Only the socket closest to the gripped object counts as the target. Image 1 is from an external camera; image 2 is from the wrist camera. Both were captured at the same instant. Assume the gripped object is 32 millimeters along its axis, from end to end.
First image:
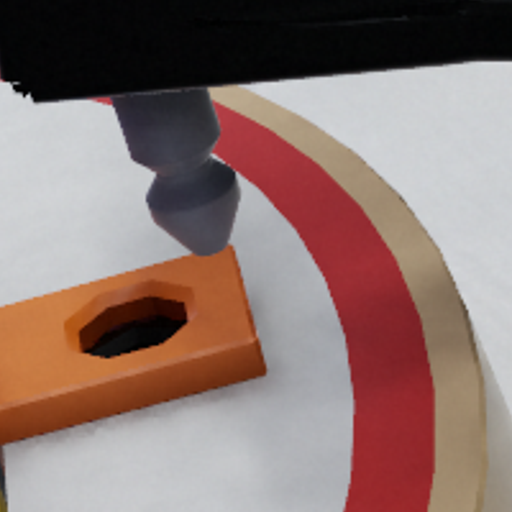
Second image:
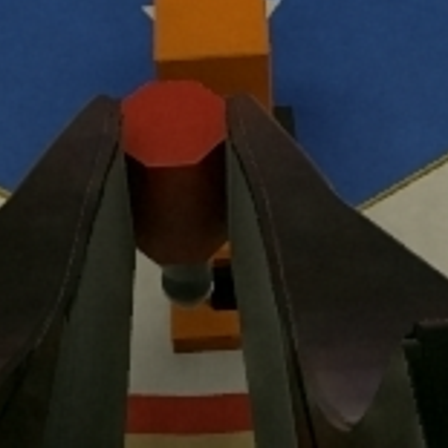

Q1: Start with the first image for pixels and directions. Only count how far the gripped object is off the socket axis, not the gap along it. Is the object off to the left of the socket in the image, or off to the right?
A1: It's off to the right.
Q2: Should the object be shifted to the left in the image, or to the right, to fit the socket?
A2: It should be shifted to the left.
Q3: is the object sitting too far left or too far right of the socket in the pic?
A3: too far right
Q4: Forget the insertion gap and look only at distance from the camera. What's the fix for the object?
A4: Move it away from the camera.
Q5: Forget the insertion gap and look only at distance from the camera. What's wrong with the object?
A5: Too close to the camera.
